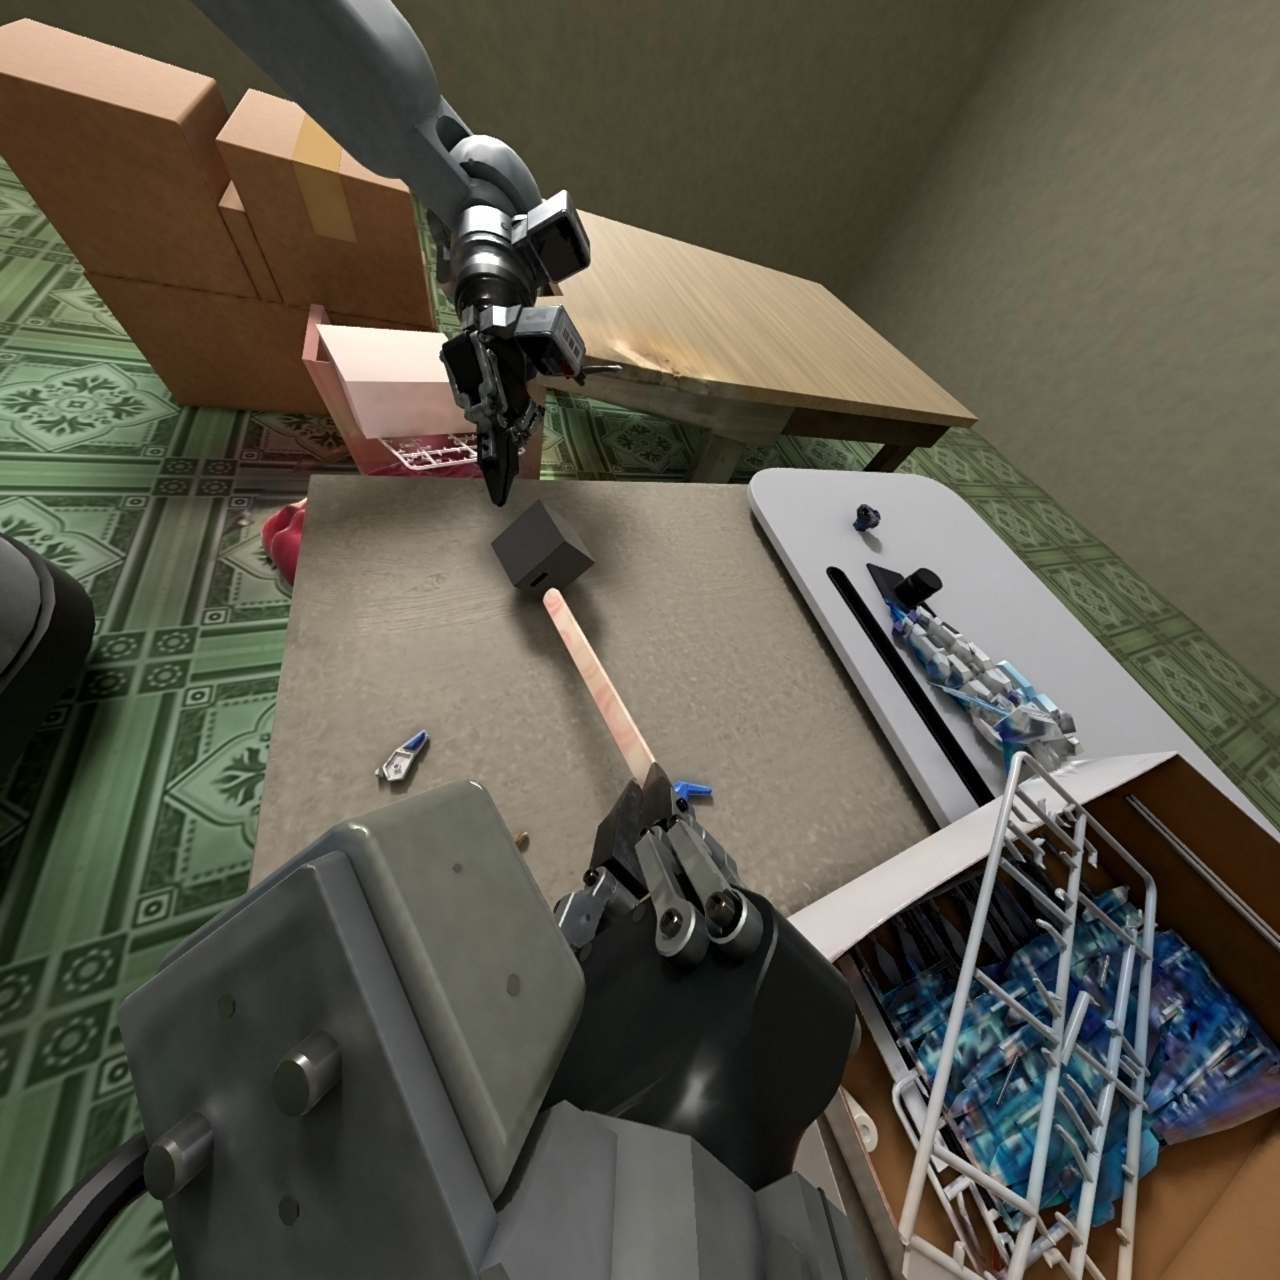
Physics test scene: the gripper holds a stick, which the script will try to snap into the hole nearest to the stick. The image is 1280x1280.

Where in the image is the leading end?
(548, 592)
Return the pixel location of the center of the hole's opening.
(538, 579)
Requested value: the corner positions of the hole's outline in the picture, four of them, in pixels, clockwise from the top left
(529, 585), (544, 572), (548, 574), (533, 587)
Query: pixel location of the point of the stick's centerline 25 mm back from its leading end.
(560, 613)
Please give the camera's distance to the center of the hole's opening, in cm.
30.2 cm
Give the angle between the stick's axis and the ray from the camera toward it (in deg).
42
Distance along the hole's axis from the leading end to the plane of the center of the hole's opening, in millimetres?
16.9 mm
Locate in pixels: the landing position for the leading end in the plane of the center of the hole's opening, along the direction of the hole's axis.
(539, 575)
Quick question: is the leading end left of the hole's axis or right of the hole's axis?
right
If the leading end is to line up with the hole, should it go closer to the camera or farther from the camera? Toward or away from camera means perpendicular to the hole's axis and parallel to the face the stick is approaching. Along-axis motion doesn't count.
farther
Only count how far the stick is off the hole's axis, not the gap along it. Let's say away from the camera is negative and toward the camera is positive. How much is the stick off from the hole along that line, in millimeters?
+4.7 mm
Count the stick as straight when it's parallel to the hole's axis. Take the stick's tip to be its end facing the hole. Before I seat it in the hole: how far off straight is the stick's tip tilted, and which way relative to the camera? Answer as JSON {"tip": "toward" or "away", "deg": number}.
{"tip": "away", "deg": 16}
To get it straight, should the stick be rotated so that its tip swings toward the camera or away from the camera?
Toward the camera
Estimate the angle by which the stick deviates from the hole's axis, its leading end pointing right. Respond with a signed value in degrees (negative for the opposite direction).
1
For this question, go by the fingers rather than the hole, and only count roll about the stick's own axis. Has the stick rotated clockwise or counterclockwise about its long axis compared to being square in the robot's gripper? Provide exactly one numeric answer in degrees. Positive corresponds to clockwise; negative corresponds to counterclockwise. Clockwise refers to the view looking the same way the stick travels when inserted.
-6
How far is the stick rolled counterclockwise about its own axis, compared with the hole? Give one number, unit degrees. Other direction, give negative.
5
